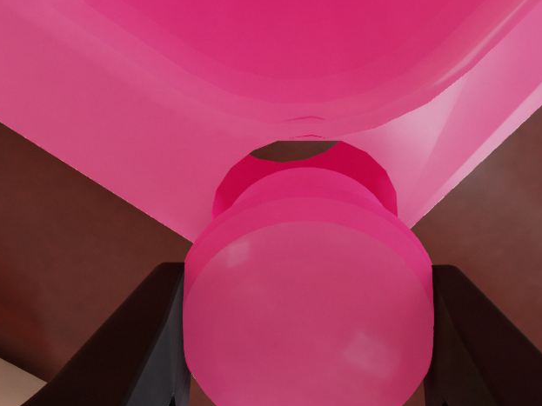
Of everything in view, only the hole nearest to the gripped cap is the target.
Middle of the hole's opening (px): (304, 213)
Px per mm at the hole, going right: 7.8
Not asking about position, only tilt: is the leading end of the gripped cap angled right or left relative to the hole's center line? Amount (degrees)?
4° right
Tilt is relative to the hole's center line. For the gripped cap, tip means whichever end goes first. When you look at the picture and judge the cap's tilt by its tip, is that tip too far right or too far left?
The tip is too far right.
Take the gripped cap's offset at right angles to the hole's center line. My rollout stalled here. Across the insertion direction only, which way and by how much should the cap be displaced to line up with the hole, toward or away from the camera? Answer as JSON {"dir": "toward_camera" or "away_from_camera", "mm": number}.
{"dir": "toward_camera", "mm": 2}
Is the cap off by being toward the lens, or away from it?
Away from the lens, 2 mm.
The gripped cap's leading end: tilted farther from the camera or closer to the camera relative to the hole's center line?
Farther
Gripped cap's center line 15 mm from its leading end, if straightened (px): (320, 329)
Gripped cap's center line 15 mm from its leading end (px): (307, 310)
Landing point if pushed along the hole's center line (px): (303, 224)
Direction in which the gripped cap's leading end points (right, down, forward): [0.05, -0.31, 0.95]
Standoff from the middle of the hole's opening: 5 mm
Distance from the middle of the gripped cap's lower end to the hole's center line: 2 mm
